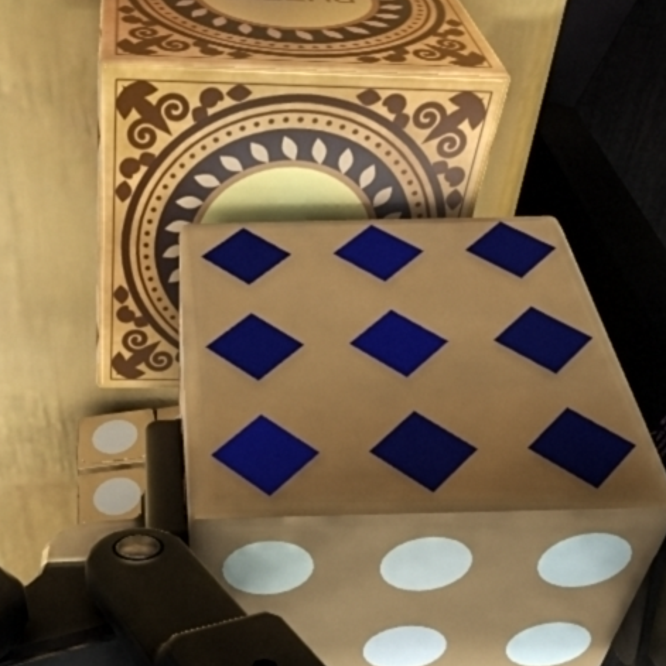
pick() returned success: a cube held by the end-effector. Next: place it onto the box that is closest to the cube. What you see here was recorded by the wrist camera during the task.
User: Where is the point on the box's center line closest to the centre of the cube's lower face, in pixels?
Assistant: (286, 260)
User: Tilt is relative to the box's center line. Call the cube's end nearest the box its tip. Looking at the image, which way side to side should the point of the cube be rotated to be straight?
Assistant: Left
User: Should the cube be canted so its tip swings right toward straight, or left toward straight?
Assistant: Left
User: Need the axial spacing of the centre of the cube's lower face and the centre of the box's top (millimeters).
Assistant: 3
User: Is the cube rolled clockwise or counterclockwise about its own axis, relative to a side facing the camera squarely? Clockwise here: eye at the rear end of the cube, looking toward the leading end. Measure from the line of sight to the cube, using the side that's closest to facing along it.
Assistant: clockwise
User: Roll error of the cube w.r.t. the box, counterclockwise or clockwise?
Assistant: counterclockwise
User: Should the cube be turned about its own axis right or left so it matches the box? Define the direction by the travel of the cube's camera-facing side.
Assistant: right
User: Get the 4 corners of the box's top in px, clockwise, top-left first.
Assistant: (96, 60), (516, 71), (430, 395), (95, 391)
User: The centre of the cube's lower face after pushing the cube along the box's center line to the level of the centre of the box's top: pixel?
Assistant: (345, 338)
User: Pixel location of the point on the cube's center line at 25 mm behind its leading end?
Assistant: (370, 466)
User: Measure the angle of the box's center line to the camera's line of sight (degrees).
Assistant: 34
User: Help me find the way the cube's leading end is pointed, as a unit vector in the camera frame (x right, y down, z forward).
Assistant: [-0.01, -0.72, 0.69]
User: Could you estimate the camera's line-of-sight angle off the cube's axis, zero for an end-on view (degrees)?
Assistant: 45
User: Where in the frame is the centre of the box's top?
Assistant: (283, 248)
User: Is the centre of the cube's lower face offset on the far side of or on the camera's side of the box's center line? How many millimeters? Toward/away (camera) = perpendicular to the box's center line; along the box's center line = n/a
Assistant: 20 mm to the far side
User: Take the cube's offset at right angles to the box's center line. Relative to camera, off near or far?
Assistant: Far
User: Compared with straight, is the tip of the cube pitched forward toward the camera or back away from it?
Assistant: The tip is pitched forward toward the camera.
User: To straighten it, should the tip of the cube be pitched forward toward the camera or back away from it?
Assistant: The tip should be pitched back away from the camera.
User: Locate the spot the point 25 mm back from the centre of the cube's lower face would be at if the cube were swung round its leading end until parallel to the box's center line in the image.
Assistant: (374, 456)
